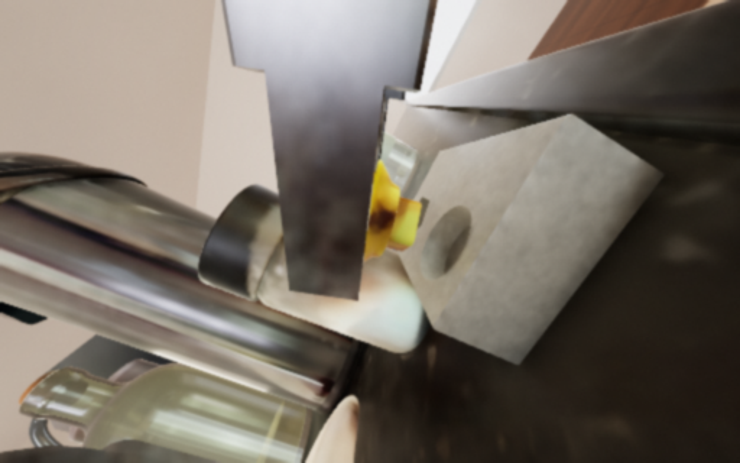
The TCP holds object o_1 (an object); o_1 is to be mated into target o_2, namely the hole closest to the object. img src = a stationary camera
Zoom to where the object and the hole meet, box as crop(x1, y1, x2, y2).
crop(350, 160, 540, 350)
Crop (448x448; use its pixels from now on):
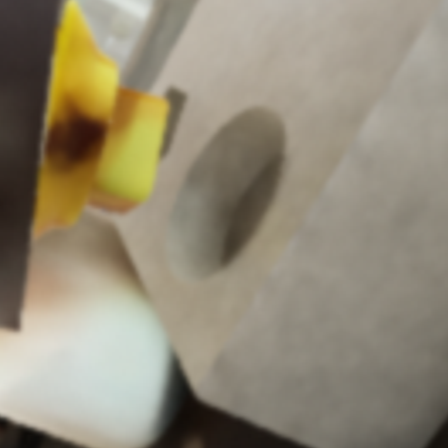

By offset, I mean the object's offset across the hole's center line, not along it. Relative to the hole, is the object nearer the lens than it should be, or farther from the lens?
Farther

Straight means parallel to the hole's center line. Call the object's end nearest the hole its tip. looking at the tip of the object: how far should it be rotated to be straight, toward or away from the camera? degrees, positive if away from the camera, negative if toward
+4.5°

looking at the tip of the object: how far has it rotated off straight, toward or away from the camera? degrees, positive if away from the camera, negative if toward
-4.5°

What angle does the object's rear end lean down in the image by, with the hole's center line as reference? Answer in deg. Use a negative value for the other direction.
10.6

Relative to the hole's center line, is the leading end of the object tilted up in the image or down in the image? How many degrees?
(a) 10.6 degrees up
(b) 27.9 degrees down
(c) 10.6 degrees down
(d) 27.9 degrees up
a

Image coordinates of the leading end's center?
[145, 160]

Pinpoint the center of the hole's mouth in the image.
[218, 192]

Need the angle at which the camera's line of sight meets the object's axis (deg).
77.4 degrees

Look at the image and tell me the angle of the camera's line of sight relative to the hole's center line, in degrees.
64.6 degrees

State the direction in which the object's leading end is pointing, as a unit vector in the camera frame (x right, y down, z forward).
[0.96, 0.26, 0.05]

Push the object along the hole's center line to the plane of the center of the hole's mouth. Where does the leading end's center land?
[202, 188]
